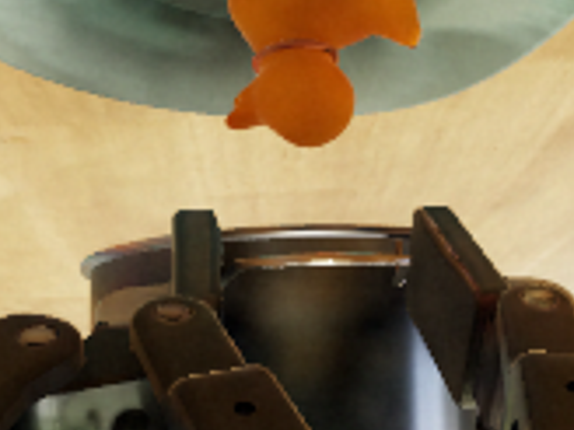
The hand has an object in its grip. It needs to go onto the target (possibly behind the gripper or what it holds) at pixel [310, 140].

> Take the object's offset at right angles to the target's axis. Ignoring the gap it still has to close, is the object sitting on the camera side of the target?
No

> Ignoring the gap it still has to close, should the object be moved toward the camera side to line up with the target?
Yes

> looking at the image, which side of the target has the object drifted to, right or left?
left

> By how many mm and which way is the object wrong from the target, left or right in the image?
9.8 mm left

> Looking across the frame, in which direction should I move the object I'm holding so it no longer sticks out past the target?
To the right.

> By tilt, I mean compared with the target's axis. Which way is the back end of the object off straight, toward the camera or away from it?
Away from the camera, by 4.1°.
